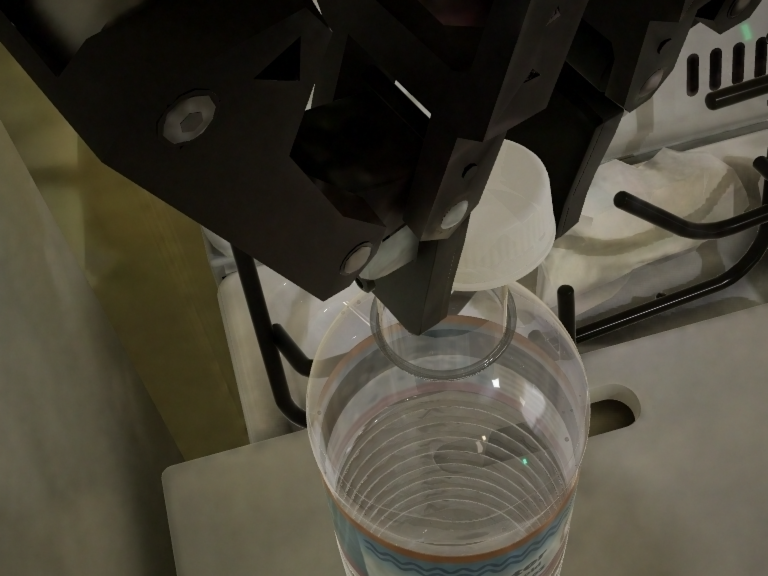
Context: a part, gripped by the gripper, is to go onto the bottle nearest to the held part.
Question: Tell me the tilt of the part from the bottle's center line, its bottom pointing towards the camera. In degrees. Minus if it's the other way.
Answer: 9.2

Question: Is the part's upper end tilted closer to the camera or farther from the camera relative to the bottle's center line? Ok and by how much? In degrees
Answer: 9.2° farther

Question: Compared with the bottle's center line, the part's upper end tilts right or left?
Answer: Left

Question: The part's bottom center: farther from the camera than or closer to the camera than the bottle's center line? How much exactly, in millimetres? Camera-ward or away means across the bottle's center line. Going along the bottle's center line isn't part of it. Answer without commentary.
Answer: 6.3 mm farther

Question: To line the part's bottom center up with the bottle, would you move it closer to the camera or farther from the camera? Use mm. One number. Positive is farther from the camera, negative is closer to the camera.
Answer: -6.3

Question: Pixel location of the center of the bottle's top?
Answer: (443, 313)

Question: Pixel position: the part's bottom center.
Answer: (476, 234)

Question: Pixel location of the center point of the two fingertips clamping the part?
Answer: (458, 245)

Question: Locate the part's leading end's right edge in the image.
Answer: (555, 226)

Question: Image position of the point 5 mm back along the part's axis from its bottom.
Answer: (473, 214)

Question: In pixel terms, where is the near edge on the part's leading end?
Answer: (476, 291)

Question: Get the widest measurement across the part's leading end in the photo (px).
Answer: 157

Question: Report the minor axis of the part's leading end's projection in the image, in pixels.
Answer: 107

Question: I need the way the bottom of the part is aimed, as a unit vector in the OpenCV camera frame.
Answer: [0.18, 0.68, 0.71]

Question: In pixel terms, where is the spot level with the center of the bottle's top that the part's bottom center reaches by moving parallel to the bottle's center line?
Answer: (476, 286)
